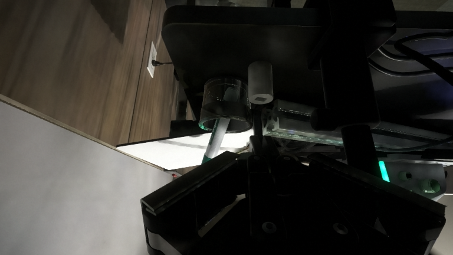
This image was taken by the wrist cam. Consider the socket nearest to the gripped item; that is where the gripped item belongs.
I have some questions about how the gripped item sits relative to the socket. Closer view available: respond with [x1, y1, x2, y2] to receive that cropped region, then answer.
[200, 60, 300, 160]
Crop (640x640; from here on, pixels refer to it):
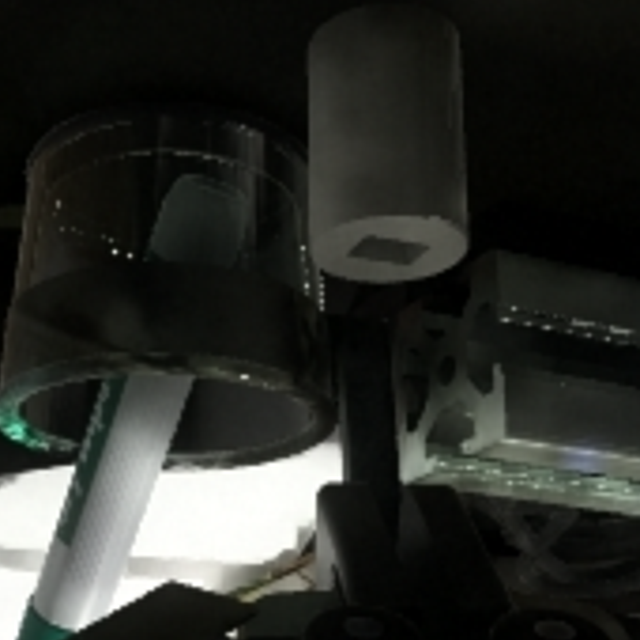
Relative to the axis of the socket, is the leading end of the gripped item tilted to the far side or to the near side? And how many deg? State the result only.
13° to the far side
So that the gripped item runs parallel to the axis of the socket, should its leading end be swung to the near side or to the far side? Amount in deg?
13° to the near side
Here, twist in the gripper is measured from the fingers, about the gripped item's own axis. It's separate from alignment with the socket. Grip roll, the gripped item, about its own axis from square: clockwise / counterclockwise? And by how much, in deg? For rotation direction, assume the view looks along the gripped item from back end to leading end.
Unclear from this view: probably between 25° clockwise and 10° counterclockwise. A closer look or another angle would help.
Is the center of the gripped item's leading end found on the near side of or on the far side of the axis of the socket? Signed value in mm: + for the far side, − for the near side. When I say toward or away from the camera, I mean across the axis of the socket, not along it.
-3.9
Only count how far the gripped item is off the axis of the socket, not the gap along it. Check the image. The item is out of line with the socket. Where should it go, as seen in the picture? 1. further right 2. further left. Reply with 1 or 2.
1
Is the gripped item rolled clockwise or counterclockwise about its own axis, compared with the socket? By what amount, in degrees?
Hard to tell from this view: somewhere between 15° clockwise and 21° counterclockwise. I'd look again from closer, or from another side.
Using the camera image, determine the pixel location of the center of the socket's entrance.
(388, 250)
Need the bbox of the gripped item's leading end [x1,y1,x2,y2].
[334, 313, 389, 334]
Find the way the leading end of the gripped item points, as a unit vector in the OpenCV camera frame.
[0.03, -0.86, 0.50]
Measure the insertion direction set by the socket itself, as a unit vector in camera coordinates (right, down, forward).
[0.03, -0.96, 0.29]
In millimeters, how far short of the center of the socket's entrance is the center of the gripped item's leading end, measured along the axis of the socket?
13.7 mm
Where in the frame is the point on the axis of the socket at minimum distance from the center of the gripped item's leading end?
(390, 332)
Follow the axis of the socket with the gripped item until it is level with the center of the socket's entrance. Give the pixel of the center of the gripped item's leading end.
(360, 241)
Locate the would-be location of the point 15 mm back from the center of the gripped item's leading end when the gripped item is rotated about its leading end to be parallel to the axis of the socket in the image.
(363, 418)
